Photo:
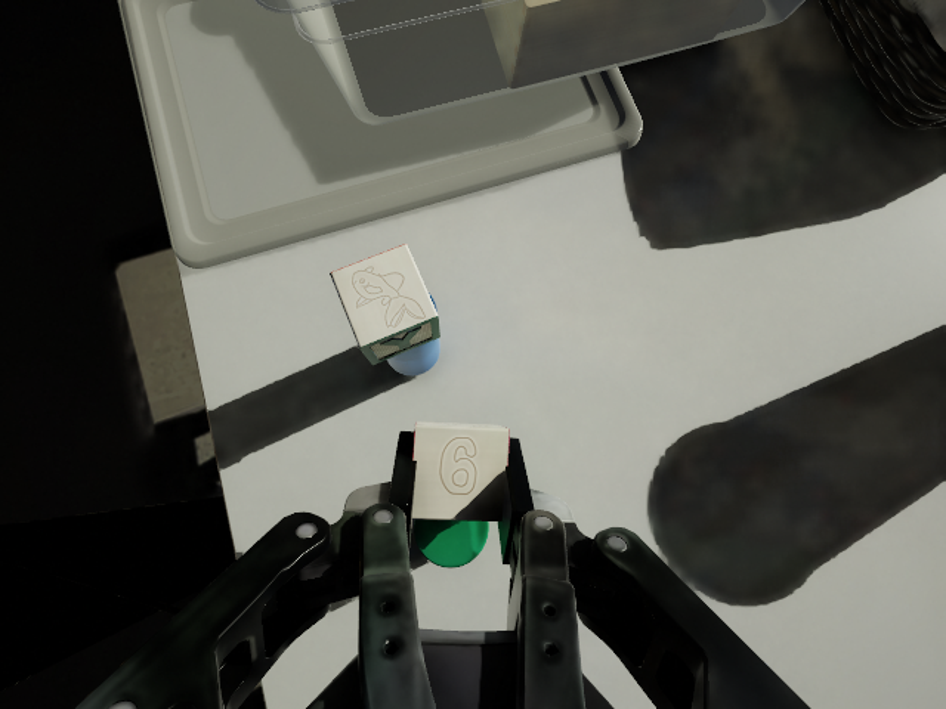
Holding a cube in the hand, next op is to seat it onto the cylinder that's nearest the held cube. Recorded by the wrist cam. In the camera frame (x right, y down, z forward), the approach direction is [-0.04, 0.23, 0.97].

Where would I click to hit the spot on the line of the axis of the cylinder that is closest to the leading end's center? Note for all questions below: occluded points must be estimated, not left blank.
(451, 529)
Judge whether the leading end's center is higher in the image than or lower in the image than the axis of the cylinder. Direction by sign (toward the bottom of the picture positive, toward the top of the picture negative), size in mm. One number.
-23.7
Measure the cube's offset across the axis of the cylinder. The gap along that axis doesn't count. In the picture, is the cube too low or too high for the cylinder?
It's too high in the picture.
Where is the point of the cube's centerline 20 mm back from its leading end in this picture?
(457, 469)
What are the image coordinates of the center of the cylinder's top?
(451, 526)
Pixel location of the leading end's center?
(454, 462)
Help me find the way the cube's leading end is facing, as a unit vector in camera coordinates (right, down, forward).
[-0.10, 0.09, 0.99]
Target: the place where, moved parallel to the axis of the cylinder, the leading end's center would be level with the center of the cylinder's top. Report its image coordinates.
(454, 462)
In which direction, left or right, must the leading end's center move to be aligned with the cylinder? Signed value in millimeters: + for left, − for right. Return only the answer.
0.9
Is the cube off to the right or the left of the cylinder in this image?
The right
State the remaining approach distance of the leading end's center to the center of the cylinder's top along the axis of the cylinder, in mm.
Unclear from nearly end-on: probably 3 to 24 mm. A look from the side would settle it.
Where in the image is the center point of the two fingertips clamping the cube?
(456, 457)
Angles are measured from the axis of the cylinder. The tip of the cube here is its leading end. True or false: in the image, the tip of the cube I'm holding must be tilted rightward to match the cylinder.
True
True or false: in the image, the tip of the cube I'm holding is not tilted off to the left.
False
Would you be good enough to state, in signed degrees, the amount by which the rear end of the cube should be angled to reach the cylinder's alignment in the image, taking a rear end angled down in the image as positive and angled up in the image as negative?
-8°
